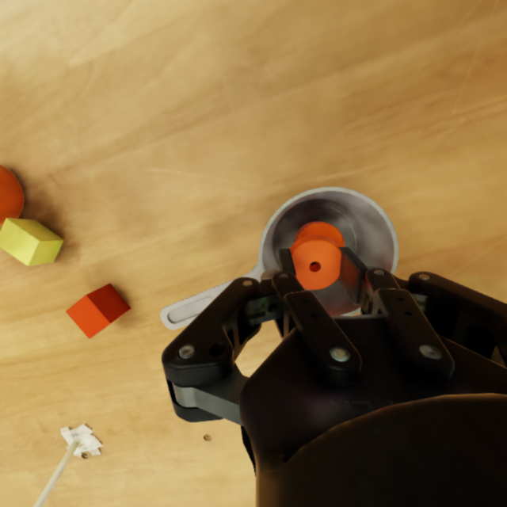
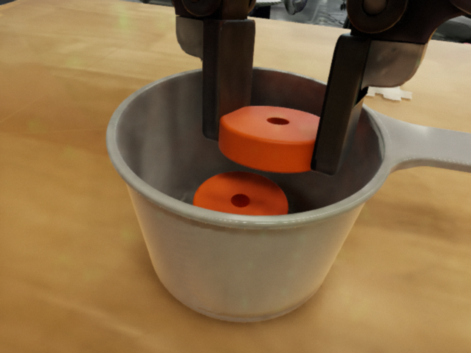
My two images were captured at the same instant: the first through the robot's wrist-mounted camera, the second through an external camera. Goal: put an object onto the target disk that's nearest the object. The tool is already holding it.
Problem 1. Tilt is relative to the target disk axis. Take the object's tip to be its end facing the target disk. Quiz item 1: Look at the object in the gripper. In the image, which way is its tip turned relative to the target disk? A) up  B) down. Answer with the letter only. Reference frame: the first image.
A
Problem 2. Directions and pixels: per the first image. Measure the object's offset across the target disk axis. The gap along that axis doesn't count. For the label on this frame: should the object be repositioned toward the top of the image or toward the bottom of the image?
Top
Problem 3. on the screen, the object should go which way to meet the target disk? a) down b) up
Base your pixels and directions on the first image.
b
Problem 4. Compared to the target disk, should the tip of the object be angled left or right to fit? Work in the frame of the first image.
Right.
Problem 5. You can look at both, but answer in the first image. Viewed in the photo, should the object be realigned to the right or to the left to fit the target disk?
Right
